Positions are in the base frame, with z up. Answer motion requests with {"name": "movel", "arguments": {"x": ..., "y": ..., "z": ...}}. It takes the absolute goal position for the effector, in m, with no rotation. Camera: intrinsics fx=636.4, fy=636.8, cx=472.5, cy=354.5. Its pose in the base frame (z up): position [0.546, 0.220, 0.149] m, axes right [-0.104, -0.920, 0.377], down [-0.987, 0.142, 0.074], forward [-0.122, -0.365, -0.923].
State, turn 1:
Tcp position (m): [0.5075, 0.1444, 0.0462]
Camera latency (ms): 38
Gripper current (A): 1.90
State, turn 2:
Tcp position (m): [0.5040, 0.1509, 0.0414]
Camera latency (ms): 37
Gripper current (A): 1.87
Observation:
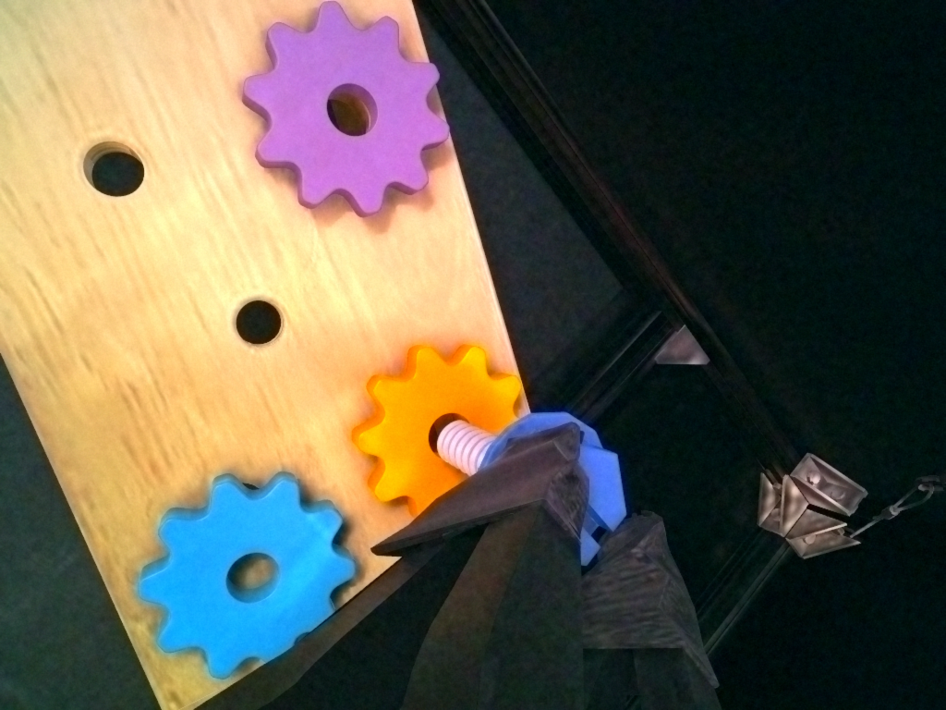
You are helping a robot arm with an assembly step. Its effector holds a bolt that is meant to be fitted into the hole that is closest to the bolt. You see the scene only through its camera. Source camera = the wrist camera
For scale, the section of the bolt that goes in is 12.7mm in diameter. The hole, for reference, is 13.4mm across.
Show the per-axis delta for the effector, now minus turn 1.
[-0.0035, 0.0065, -0.0048]
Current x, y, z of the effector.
[0.5040, 0.1509, 0.0414]
